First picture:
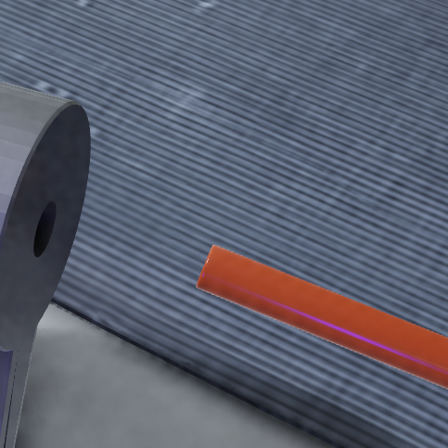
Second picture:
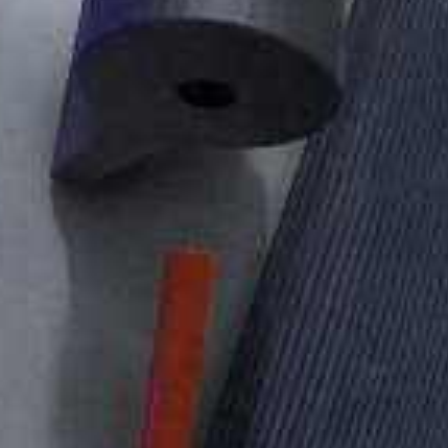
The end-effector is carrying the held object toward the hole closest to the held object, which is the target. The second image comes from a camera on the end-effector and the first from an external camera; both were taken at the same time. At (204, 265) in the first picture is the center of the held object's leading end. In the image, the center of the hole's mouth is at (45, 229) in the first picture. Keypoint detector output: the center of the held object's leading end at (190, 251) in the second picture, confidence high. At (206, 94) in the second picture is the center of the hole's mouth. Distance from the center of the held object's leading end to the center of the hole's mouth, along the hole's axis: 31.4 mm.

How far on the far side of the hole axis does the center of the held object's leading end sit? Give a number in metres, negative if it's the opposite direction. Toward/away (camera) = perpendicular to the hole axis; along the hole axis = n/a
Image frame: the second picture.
-0.003
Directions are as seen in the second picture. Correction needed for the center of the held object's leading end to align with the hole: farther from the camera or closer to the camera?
Farther
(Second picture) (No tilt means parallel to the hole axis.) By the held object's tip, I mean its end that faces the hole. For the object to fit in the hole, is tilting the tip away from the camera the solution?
Yes
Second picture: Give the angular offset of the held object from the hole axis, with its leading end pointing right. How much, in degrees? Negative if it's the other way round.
1
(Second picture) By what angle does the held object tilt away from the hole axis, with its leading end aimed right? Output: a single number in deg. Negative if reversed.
1
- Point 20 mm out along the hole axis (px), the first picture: (144, 258)
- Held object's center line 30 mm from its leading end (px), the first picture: (360, 328)
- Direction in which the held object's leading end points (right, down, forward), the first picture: [-0.92, -0.38, 0.12]
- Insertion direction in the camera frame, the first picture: [-0.92, -0.29, 0.24]
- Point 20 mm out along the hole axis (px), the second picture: (194, 193)
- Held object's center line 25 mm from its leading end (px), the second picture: (170, 399)
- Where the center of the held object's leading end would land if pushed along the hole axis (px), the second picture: (210, 88)
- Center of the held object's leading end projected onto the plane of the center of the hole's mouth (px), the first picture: (45, 219)
